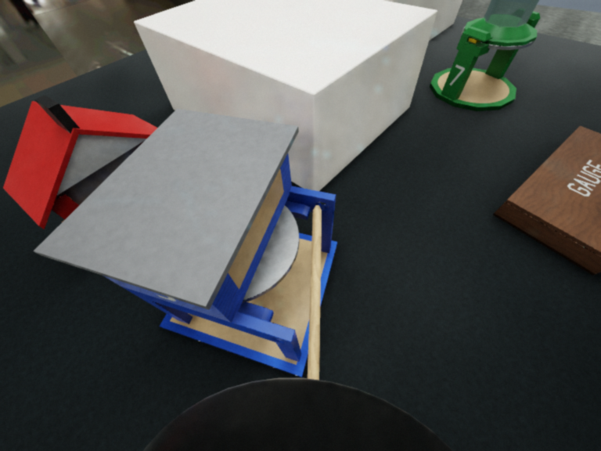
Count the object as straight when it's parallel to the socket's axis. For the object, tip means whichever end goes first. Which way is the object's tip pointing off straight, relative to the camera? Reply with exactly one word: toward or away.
toward

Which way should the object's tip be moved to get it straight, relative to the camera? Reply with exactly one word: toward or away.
away

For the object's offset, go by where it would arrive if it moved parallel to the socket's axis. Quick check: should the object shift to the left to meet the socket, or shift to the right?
It should shift to the right.

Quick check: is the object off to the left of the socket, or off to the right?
It's off to the left.

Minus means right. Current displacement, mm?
4.3 mm

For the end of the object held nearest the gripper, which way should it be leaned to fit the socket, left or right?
left

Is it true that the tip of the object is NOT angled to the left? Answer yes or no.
no

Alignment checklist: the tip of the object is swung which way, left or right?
left
